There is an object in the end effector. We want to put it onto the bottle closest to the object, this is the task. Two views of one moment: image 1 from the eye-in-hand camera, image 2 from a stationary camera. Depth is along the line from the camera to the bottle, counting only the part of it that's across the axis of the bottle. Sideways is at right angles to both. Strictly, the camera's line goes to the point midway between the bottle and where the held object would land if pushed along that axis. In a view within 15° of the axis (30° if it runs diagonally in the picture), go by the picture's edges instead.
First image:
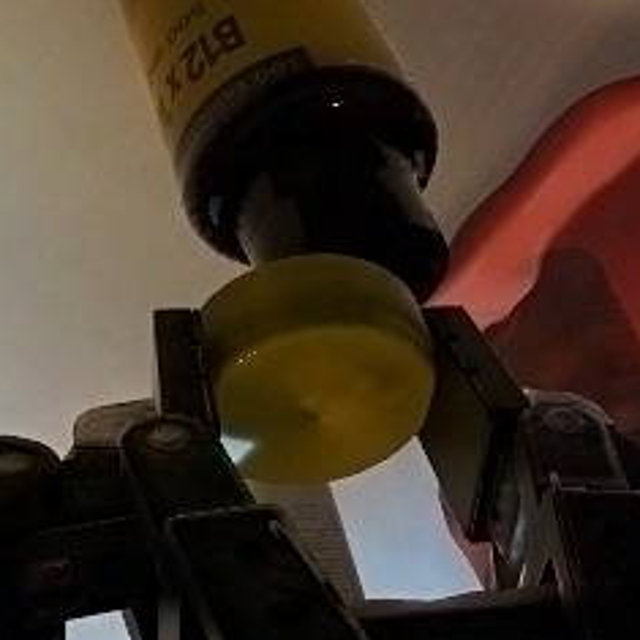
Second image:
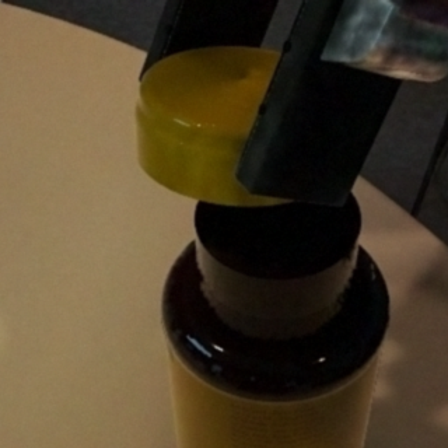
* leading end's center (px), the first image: (303, 347)
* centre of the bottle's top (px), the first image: (361, 288)
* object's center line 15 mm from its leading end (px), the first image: (318, 415)
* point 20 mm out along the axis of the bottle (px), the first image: (400, 386)
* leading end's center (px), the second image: (236, 152)
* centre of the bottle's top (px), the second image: (277, 215)
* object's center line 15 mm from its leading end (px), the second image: (242, 82)
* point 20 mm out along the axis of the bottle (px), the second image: (279, 138)
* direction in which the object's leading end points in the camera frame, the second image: [-0.04, 0.80, 0.60]
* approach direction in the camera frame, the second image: [0.07, 0.65, 0.76]
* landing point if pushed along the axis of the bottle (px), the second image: (236, 181)
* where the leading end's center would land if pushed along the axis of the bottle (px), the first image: (290, 308)
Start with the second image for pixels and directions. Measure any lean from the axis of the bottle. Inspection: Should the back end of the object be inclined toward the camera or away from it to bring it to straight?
The back end should be inclined 13.1° toward the camera.
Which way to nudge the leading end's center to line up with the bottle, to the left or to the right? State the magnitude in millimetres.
right, 8 mm
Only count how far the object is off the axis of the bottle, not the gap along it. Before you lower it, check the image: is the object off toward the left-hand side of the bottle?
Yes
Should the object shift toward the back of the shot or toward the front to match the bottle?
Toward the front
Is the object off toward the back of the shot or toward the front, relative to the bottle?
Toward the back
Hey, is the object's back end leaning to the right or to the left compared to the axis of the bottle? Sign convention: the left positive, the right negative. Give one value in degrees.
-5.3
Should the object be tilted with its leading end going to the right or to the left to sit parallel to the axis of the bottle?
right
